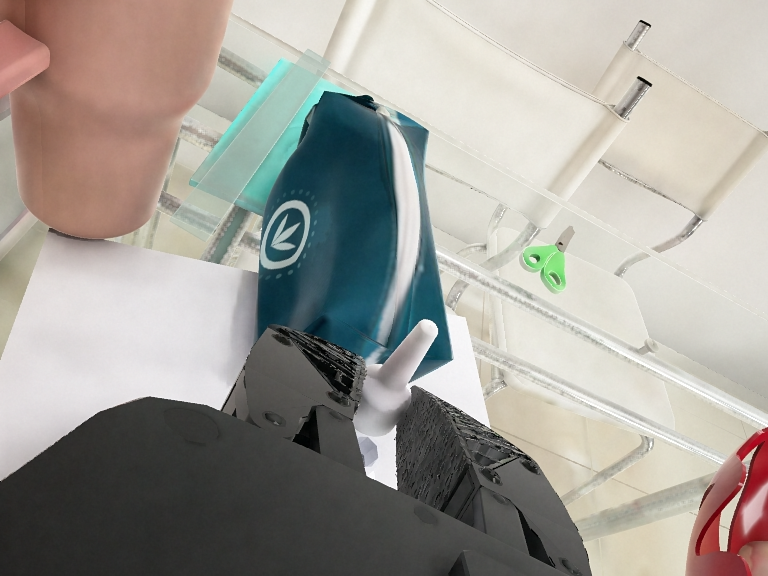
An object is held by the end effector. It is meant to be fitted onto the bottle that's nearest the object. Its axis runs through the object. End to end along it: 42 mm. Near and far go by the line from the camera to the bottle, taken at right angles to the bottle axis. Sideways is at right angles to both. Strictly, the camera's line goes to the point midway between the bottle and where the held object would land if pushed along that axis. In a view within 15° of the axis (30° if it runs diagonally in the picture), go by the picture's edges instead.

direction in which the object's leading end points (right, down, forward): [-0.44, 0.71, 0.54]
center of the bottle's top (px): (364, 451)
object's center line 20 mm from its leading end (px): (394, 374)
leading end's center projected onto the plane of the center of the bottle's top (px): (339, 438)
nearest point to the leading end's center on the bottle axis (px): (393, 427)
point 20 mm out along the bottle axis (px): (388, 431)
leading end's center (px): (367, 412)
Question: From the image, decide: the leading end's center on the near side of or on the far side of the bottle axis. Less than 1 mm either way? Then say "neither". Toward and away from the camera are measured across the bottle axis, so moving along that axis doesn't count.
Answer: near side
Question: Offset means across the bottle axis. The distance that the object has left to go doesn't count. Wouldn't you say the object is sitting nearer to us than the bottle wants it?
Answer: Yes
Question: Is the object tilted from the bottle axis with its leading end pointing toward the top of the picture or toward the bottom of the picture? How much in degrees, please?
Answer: 8° down
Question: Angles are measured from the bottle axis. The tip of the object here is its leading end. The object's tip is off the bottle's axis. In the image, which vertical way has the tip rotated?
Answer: Down
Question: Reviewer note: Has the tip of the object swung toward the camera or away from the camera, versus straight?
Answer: The tip has swung 9° toward the camera.
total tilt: 13°
